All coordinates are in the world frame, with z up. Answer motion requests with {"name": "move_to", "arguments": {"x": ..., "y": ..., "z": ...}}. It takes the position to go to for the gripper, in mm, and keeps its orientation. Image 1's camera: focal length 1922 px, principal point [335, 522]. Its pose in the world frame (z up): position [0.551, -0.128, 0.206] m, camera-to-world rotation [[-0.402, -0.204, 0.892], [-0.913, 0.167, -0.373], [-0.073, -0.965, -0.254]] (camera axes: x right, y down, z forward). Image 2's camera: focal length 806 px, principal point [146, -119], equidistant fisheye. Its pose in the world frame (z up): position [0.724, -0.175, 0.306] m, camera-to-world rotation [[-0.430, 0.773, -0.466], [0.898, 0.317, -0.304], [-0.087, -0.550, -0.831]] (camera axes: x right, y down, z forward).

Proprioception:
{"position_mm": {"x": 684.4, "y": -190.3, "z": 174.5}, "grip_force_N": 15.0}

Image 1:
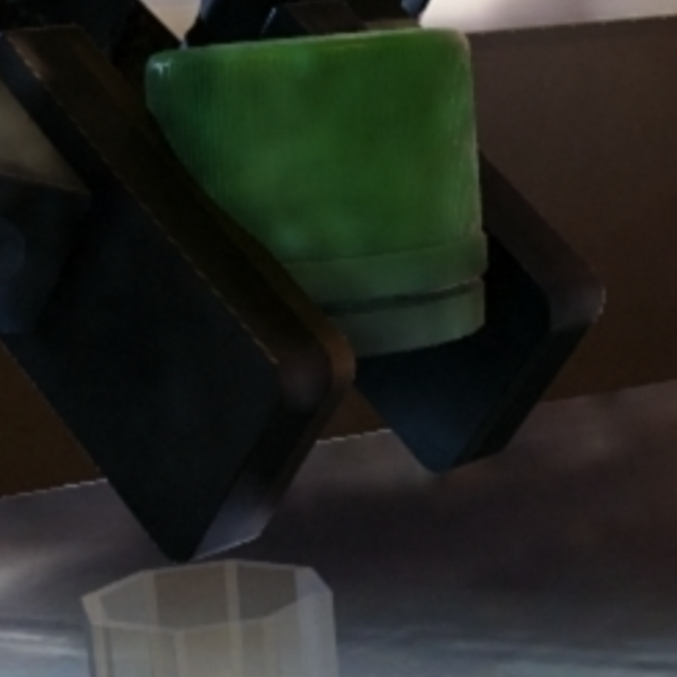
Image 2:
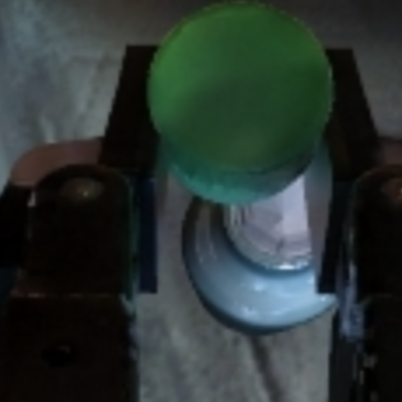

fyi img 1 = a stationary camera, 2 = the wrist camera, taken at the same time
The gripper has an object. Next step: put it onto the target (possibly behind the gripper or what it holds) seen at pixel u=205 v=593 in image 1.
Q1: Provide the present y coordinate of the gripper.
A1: -190.3
